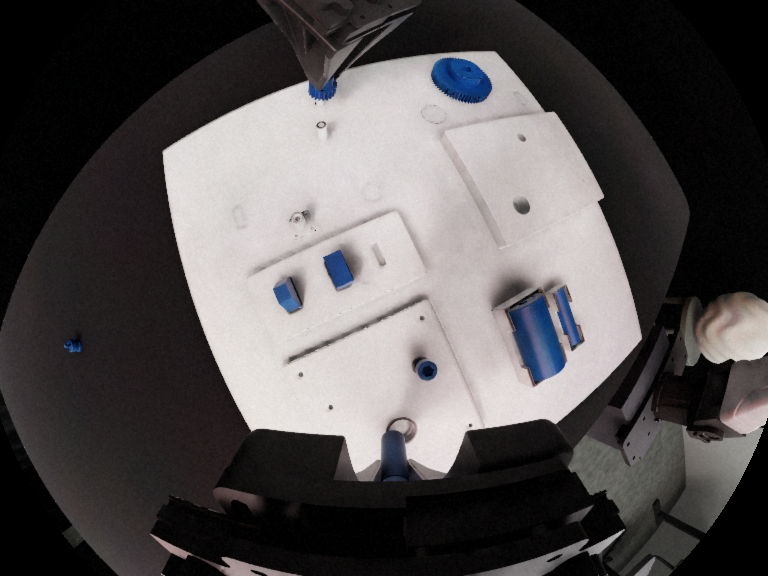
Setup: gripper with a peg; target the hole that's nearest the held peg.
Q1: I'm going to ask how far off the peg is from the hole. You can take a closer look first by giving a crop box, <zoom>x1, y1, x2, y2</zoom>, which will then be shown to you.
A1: <zoom>320, 400, 430, 510</zoom>
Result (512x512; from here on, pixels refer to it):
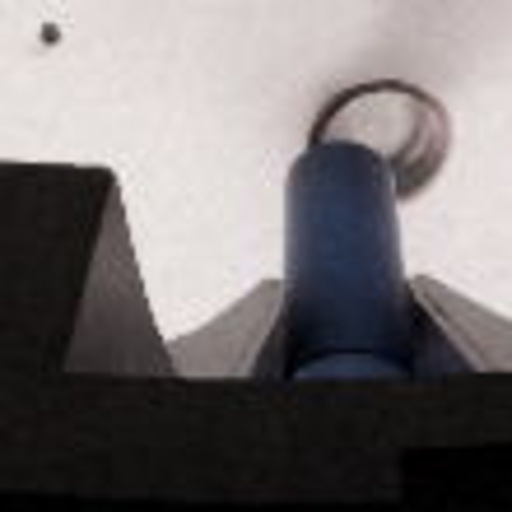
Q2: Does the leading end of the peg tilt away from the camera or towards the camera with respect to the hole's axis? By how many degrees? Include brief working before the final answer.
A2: Leading end at (339,184)
30 mm back along its center line: (345,304)
If it were straight, that would be at (375,283)
The difference has a component of 11.4 px away from the camera
At about 6.6 px/mm, that's 11.4 / 6.6 = 1.7 mm
Its rear end leans asin(1.7 / 30) = 3° that way, so its leading end points towards the camera
Answer: towards, 3°
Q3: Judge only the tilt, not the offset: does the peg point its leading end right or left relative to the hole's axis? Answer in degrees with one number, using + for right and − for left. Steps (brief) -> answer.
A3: Leading end at (339,184)
30 mm back along its center line: (345,304)
If it were straight, that would be at (375,283)
The difference has a component of 36.2 px left
At about 8.19 px/mm, that's 36.2 / 8.19 = 4.4 mm
Its rear end leans asin(4.4 / 30) = 8° that way, so its leading end points right
Answer: 8
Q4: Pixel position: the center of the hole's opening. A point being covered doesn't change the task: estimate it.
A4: (382,146)
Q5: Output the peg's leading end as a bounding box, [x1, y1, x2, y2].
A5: [284, 138, 394, 227]
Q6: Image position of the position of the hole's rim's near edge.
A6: (362,95)
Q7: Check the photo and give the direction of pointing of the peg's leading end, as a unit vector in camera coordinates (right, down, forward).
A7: [0.01, -0.01, 1.00]
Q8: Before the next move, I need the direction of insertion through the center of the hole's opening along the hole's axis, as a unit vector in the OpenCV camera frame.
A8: [-0.11, 0.10, 0.99]
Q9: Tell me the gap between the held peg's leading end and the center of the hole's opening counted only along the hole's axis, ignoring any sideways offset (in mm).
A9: 9.8 mm
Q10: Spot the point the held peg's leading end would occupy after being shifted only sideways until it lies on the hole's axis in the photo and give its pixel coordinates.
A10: (394,172)
